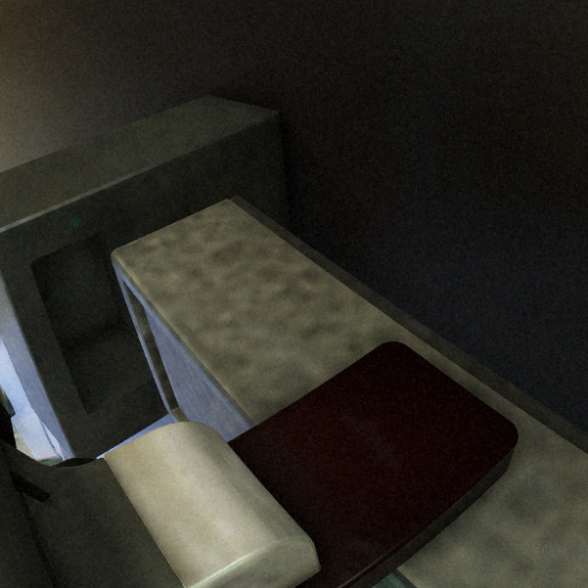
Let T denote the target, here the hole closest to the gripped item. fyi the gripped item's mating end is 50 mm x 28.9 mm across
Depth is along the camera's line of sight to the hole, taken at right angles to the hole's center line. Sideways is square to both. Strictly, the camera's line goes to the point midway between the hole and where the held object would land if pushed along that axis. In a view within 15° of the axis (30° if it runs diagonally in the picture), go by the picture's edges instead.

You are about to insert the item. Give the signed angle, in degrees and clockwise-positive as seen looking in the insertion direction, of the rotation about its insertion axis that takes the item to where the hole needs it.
+4°

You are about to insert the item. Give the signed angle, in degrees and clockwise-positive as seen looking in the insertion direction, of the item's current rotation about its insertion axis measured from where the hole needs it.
-4°

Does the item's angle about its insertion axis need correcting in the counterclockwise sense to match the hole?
No.

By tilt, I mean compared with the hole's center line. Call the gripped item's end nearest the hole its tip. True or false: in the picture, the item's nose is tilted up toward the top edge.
True

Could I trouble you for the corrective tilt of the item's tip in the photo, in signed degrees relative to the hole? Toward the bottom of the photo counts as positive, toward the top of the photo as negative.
+10°

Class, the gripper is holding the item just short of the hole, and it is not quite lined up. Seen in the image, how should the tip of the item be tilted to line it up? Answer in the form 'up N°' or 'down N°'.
down 10°

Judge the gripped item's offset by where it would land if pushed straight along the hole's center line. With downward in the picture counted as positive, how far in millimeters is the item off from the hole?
-15 mm
